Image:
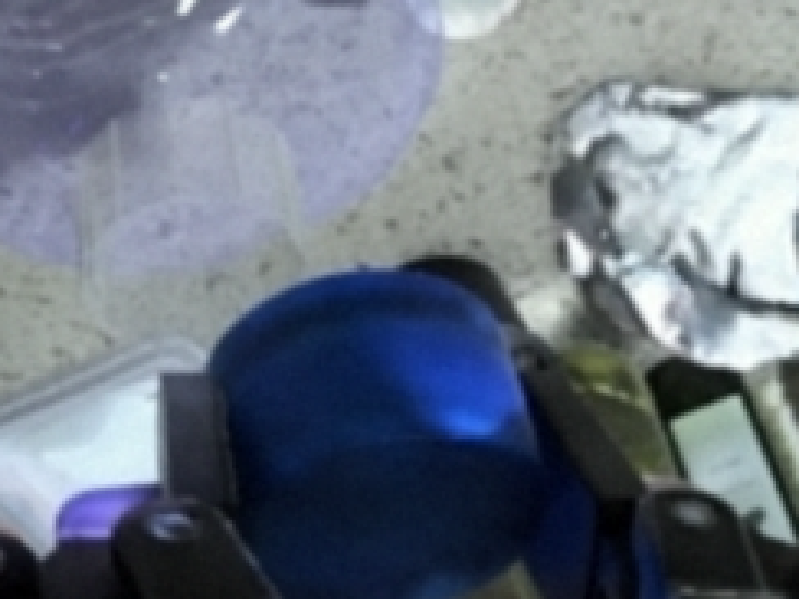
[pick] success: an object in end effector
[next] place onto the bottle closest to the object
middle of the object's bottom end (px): (353, 373)
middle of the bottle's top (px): (195, 280)
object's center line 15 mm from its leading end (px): (371, 464)
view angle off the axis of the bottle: 47 deg
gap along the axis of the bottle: 28.1 mm
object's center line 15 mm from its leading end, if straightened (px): (372, 464)
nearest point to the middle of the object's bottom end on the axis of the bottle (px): (213, 426)
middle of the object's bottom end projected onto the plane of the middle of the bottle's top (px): (321, 227)
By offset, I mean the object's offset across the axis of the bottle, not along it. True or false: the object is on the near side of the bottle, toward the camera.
True
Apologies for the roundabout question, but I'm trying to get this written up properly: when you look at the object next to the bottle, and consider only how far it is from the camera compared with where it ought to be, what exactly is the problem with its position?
It's too close to the camera
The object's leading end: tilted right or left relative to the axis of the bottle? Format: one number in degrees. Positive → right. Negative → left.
1
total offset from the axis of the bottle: 21.1 mm
